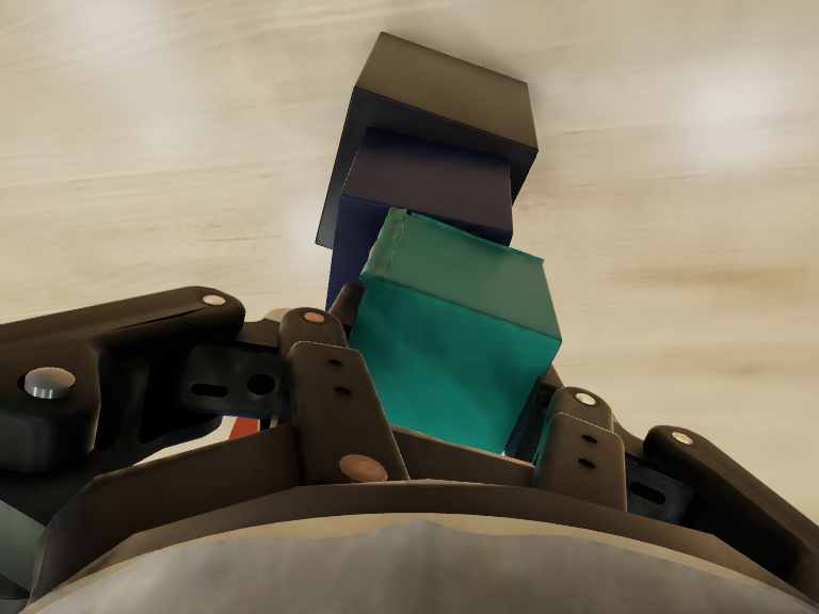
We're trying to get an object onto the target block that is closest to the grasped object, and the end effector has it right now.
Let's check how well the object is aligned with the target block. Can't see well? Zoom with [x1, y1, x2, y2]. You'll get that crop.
[200, 104, 710, 614]
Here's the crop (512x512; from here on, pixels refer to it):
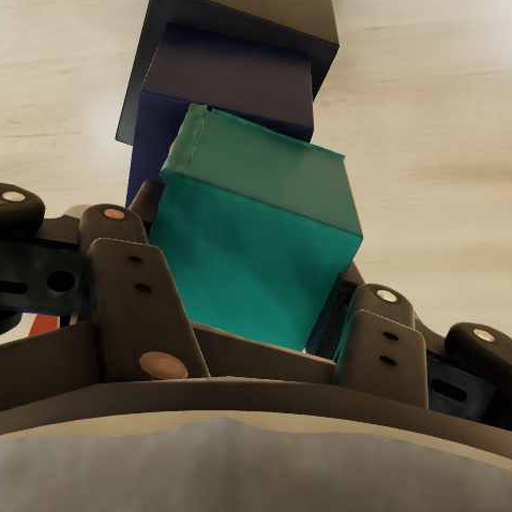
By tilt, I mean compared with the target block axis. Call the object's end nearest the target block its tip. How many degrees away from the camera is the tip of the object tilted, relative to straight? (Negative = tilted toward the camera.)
12°
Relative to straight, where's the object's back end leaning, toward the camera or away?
It's leaning toward the camera.
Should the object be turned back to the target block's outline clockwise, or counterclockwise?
counterclockwise
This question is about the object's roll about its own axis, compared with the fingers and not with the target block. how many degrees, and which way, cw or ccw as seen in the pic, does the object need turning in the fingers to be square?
3° ccw
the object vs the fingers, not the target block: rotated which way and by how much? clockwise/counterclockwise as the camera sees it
clockwise, 3°
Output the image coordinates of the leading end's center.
(241, 195)
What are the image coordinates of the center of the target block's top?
(211, 180)
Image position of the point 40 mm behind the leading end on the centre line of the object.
(233, 270)
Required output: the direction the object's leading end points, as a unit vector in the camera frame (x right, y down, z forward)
[0.09, -0.45, 0.89]
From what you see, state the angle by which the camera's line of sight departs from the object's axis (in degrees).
26°
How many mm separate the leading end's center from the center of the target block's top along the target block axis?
5.3 mm
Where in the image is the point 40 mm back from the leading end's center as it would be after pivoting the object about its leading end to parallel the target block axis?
(231, 296)
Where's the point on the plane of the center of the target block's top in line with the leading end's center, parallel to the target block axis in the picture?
(242, 184)
